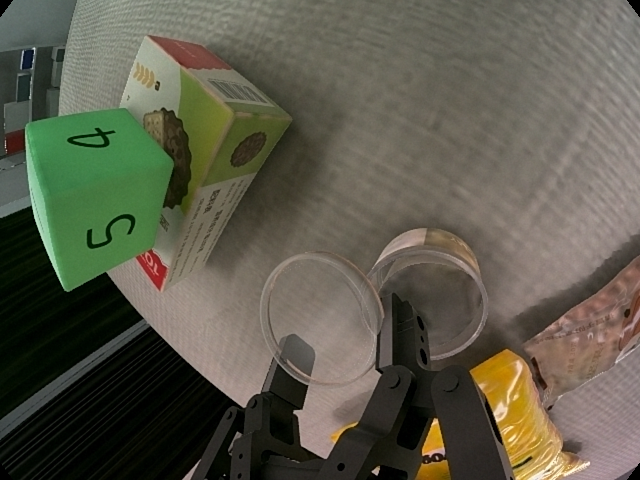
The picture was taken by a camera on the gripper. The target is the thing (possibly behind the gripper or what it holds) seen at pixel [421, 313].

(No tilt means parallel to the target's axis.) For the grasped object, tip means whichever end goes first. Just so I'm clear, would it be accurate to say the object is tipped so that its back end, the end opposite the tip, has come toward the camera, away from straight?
Yes

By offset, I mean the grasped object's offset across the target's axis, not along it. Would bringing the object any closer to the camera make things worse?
No

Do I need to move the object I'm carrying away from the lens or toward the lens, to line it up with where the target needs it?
I need to move it toward the lens.

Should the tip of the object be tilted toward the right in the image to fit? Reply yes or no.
no

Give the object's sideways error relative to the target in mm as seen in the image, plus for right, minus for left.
-40.1 mm

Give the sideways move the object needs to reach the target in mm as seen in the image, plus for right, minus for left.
+40.1 mm

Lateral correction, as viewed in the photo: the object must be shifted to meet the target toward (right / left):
Right
